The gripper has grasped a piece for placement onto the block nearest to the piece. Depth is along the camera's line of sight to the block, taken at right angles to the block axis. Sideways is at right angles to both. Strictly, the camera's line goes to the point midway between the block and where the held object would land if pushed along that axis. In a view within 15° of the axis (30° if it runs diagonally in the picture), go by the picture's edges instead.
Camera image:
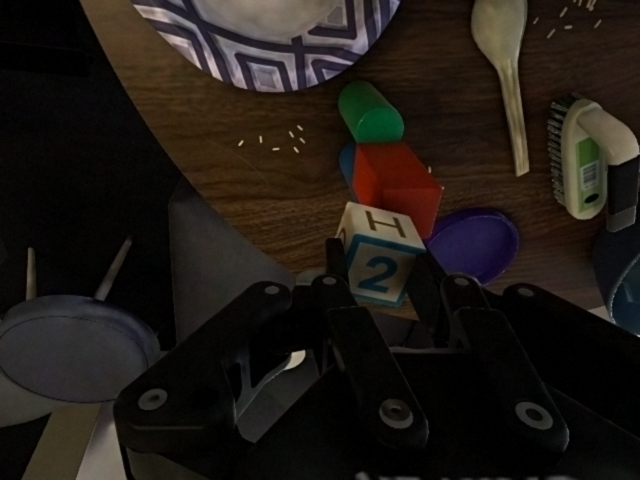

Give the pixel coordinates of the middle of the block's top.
(408, 215)

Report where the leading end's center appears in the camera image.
(368, 236)

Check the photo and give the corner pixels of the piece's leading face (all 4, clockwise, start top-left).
(347, 200), (410, 215), (387, 268), (328, 255)

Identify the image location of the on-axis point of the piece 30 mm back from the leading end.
(378, 272)

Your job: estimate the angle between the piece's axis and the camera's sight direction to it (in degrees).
31.2 degrees

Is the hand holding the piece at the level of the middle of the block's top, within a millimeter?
no

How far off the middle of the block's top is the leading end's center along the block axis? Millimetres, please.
8.0 mm

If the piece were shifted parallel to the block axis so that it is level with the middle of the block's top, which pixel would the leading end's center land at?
(364, 226)

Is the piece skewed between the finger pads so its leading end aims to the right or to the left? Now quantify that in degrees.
left, 0.3 degrees

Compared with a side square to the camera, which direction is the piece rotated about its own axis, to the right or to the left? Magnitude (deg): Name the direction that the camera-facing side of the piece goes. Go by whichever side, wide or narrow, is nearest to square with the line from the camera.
right, 32.3 degrees

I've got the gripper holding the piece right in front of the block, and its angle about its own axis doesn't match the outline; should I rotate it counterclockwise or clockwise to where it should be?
Rotate it 13.4° counterclockwise.

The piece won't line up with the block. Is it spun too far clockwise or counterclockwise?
It's spun 13.4° too far clockwise.

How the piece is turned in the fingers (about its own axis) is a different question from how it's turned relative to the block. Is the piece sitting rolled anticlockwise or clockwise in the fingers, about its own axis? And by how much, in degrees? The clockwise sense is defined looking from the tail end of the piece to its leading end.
clockwise, 13.4 degrees

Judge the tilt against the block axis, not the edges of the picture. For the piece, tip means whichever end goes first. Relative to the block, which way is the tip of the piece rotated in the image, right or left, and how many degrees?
Right, 3.0 degrees

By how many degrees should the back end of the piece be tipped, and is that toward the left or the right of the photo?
3.0°, toward the right.

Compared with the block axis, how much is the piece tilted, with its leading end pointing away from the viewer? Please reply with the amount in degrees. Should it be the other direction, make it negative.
7.8

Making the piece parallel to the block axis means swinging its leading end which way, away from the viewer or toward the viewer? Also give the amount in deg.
toward, 7.8 degrees
